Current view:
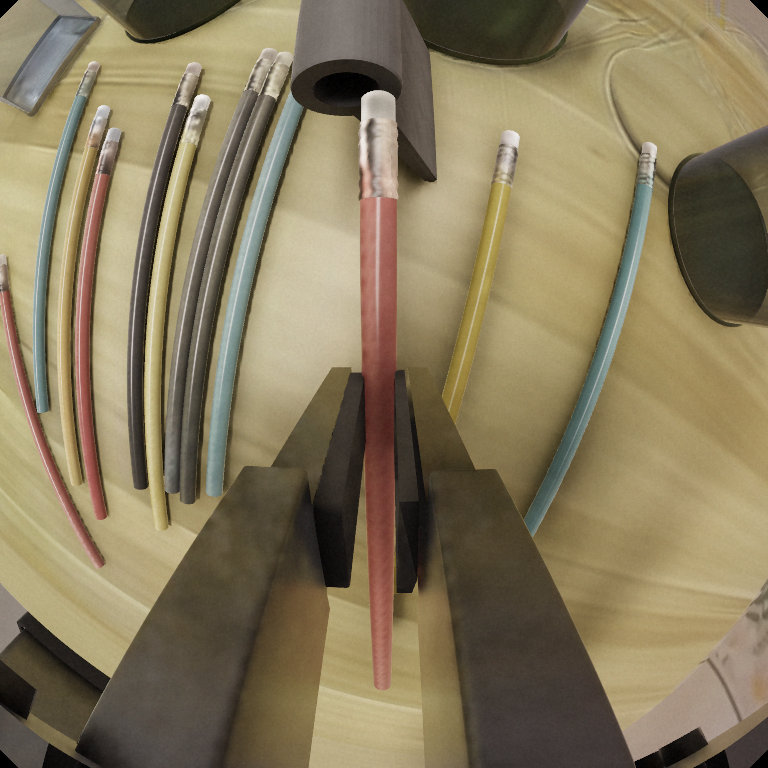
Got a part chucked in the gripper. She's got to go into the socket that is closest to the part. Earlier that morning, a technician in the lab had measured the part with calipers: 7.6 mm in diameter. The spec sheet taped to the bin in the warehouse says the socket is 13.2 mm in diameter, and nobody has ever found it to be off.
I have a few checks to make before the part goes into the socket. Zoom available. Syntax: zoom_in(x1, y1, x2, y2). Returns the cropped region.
zoom_in(270, 40, 500, 270)
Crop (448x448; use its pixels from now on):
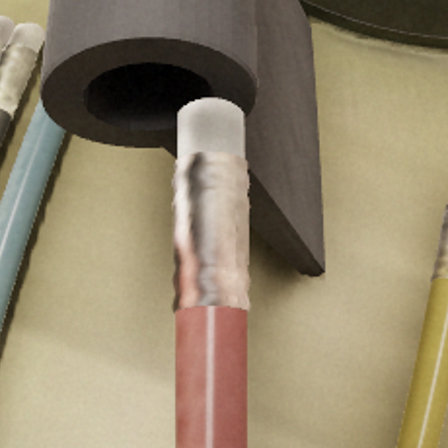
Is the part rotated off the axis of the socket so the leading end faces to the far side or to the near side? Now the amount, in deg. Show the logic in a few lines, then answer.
If it were straight, the part would be seen about 56° from end-on
It's seen about 63° from end-on
Its rear end leans 63 - 56 = 7° to the far side, so its leading end points to the near side
Answer: 7° to the near side
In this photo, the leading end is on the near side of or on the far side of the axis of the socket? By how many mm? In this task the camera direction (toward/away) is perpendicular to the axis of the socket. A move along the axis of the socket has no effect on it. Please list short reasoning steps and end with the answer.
Leading end at [210, 108], socket at [148, 98]
Gap along the axis ≈ 1.2 mm
Pushed straight in, it lands at [210, 99]
Its miss has a component of 1.0 px to the far side
Scale that way ≈ 5.07 px/mm
Offset = 1.0 / 5.07 = 0.2 mm
Answer: 0.2 mm to the far side
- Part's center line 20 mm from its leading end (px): [211, 284]
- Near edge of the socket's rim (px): [146, 62]
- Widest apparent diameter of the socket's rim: 131 px
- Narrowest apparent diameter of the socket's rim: 67 px
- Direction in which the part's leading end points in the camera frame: [0.00, -0.95, -0.30]
